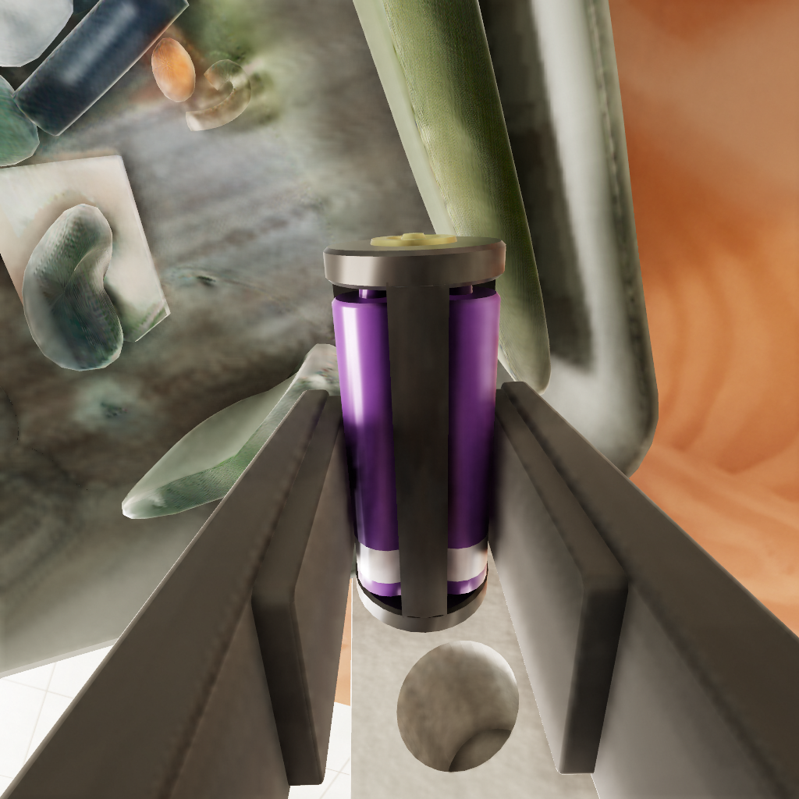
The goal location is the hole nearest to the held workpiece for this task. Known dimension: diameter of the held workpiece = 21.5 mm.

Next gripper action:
Tilt the held workpiece's back end 17 deg to the left and 6 deg away from the viewer, pivoting on its leading end. Move the held workpiece 3.3 mm to the left and 1.6 mm away from the viewer. Then push it straight in.
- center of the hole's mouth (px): [455, 698]
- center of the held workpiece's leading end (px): [421, 577]
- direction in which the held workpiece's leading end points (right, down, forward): [0.04, 0.92, 0.40]
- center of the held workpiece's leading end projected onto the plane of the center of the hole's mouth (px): [474, 696]
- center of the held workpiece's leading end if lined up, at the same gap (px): [401, 581]
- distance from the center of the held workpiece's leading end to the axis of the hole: 3.7 mm
